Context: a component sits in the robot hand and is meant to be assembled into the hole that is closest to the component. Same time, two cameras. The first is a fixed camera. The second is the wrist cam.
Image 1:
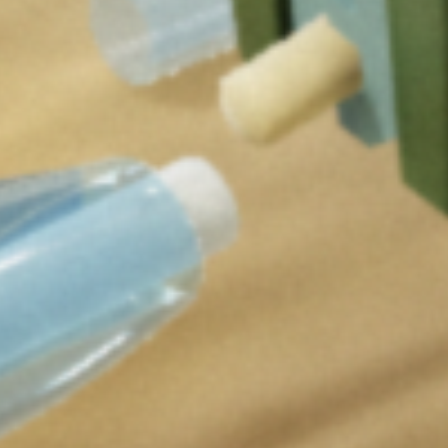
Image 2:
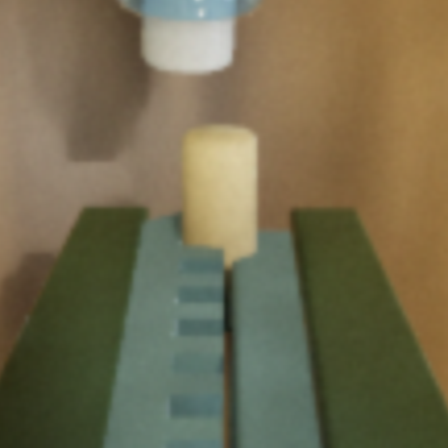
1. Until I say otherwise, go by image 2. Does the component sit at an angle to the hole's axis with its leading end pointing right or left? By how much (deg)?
Left, 1°

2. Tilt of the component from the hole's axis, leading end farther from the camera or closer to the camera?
Farther

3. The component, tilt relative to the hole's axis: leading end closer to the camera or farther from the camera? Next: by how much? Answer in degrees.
Farther, 6°

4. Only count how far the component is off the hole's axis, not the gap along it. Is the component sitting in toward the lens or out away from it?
in
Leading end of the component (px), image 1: (241, 115)
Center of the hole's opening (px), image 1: (209, 200)
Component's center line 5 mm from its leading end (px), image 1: (333, 57)
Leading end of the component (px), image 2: (219, 133)
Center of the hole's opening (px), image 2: (187, 59)
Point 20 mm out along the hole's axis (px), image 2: (180, 420)
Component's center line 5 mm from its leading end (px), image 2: (218, 233)
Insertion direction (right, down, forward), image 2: [0.04, -0.90, -0.43]
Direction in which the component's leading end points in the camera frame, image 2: [0.01, -0.94, -0.34]
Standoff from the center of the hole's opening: 2.9 mm
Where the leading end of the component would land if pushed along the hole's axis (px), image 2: (221, 74)
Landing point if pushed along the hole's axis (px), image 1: (186, 143)
